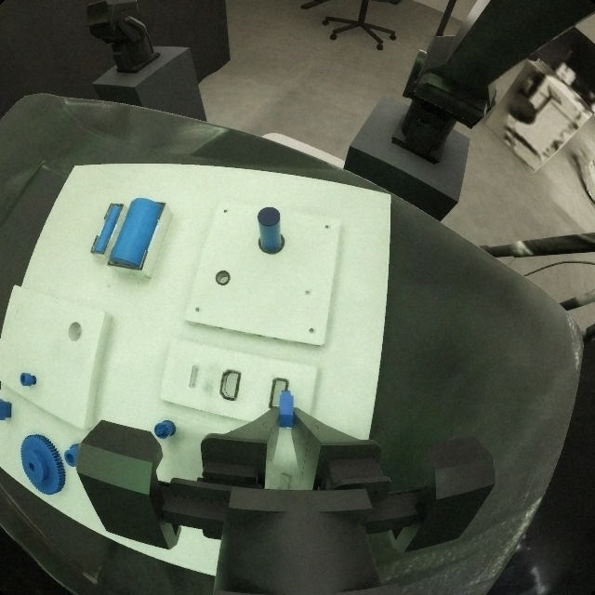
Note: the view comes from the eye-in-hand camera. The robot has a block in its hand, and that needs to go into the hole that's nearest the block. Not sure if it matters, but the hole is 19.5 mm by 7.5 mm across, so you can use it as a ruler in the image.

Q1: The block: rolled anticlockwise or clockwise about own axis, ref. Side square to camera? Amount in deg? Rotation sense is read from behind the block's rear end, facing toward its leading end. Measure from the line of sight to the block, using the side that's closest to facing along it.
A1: 7° clockwise
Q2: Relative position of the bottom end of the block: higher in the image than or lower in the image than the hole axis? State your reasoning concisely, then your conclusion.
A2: Leading end at [285, 401], hole at [278, 394]
Gap along the axis ≈ 4.5 mm
Pushed straight in, it lands at [285, 401]
Its miss has a component of 7.1 px toward the bottom of the picture
Scale that way ≈ 1.34 px/mm
Offset = 7.1 / 1.34 = 5.3 mm
=> lower
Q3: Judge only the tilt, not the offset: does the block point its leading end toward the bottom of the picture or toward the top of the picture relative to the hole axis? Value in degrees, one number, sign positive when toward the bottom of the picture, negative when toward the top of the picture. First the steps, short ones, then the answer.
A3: Leading end at [285, 401]
20 mm back along its center line: [285, 415]
If it were straight, that would be at [285, 404]
The difference has a component of 11.7 px toward the bottom of the picture
At about 1.49 px/mm, that's 11.7 / 1.49 = 7.9 mm
Its rear end leans asin(7.9 / 20) = 23° that way, so its leading end points toward the top of the picture
=> -23
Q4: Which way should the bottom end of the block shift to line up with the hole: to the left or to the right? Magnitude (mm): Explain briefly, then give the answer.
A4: Leading end at [285, 401], hole at [278, 394]
Gap along the axis ≈ 4.5 mm
Pushed straight in, it lands at [285, 401]
Its miss has a component of 6.1 px to the right
Scale that way ≈ 1.37 px/mm
Offset = 6.1 / 1.37 = 4.5 mm
=> 4.5 mm left
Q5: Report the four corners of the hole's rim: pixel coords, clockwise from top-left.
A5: [276, 380], [286, 382], [281, 407], [271, 405]
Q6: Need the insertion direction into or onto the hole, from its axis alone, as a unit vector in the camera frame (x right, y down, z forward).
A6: [-0.05, 0.27, 0.96]
